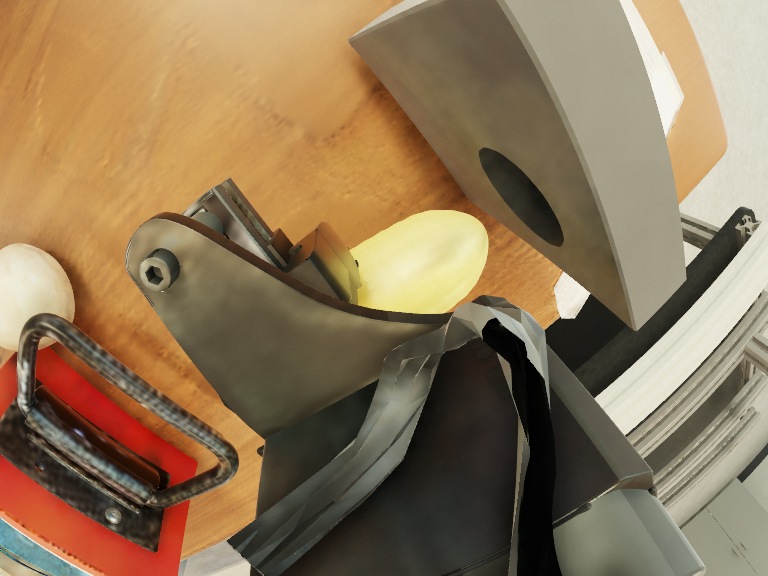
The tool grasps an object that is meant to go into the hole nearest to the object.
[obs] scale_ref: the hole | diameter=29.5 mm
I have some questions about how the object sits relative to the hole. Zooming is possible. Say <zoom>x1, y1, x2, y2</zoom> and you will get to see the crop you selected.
<zoom>330, 80, 640, 390</zoom>
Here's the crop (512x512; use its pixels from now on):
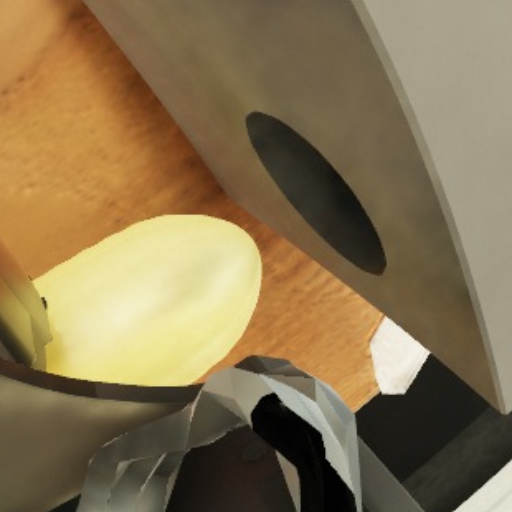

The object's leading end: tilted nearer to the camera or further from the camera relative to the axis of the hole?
nearer

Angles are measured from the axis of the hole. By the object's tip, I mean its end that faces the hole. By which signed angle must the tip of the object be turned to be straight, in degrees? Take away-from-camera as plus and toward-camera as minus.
+3°

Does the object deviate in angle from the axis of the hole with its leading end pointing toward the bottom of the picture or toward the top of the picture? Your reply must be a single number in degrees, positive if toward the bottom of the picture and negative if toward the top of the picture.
6

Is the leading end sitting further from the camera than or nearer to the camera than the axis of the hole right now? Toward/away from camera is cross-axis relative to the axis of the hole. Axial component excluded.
further

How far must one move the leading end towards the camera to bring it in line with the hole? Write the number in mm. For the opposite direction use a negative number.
14.9

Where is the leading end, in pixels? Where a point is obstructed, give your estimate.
(253, 241)

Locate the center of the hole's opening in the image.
(314, 194)

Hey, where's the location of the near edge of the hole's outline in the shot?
(339, 173)

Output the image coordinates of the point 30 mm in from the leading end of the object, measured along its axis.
(104, 340)

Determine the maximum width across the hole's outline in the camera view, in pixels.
208 px

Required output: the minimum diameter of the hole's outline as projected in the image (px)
56 px

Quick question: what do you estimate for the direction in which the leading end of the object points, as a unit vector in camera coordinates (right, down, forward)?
[0.81, -0.55, -0.20]

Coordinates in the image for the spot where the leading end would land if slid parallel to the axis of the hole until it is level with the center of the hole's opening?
(293, 206)

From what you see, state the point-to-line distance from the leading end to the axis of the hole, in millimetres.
14.9 mm
